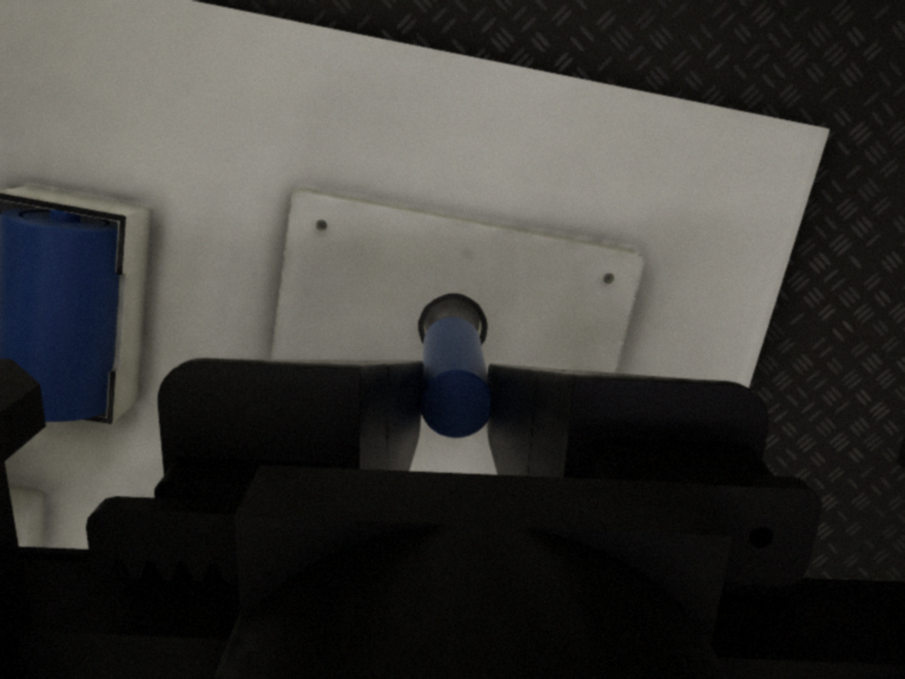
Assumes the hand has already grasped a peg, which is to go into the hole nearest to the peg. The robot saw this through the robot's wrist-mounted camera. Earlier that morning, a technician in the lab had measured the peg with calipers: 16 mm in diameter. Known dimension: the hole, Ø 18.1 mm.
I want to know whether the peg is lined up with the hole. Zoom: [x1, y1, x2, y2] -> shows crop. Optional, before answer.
[360, 240, 530, 410]
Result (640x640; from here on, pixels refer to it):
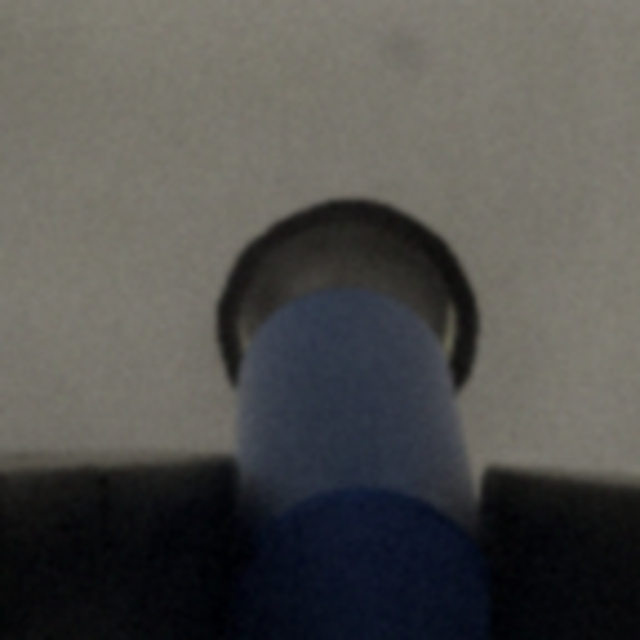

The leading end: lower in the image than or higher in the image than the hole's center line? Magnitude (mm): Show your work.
Leading end at x=344, y=387, hole at x=347, y=328
Gap along the axis ≈ 26.2 mm
Pushed straight in, it lands at x=341, y=299
Its miss has a component of 28.7 px toward the top of the picture
Scale that way ≈ 11.52 px/mm
Offset = 28.7 / 11.52 = 2.5 mm
=> Higher, 2.5 mm

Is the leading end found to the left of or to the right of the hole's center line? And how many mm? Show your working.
Leading end at x=344, y=387, hole at x=347, y=328
Gap along the axis ≈ 26.2 mm
Pushed straight in, it lands at x=341, y=299
Its miss has a component of 5.9 px left
Scale that way ≈ 11.92 px/mm
Offset = 5.9 / 11.92 = 0.5 mm
=> Left, 0.5 mm

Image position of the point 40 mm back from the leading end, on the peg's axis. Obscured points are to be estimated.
x=358, y=570

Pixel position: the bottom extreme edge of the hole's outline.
x=347, y=432

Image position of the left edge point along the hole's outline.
x=238, y=328

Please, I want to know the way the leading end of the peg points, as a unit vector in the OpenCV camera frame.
[-0.02, -0.27, 0.96]

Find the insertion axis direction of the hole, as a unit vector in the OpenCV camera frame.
[-0.01, -0.28, 0.96]
